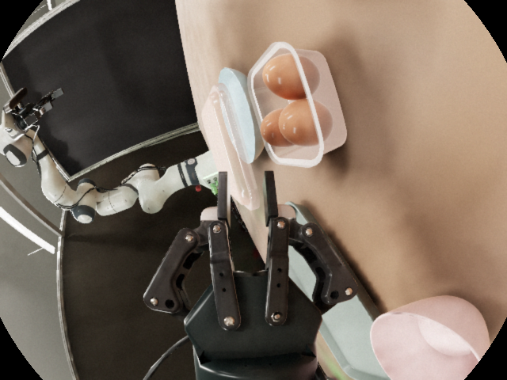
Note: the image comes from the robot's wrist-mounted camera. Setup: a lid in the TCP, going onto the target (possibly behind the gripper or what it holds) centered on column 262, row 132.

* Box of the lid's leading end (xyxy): [208, 73, 265, 216]
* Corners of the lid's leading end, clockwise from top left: (225, 73), (265, 216), (233, 188), (208, 105)
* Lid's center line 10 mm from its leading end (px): (219, 150)
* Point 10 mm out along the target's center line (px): (252, 135)
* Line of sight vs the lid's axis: 78°
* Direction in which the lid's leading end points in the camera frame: [0.91, -0.34, 0.25]
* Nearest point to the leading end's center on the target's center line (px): (228, 142)
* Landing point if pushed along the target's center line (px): (263, 137)
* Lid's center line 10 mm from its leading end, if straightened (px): (219, 150)

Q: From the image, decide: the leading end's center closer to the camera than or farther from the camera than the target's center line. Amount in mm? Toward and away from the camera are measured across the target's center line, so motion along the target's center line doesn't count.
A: Can't tell exactly from this view: somewhere between 9.0 mm closer and 2.0 mm farther. A closer look or another angle would help.

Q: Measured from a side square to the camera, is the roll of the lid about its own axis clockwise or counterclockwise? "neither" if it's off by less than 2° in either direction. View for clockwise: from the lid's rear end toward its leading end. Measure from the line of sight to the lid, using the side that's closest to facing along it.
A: Clockwise

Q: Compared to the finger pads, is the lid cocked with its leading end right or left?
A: Right

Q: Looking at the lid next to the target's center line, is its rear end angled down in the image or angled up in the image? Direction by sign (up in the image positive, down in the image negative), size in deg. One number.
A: 0
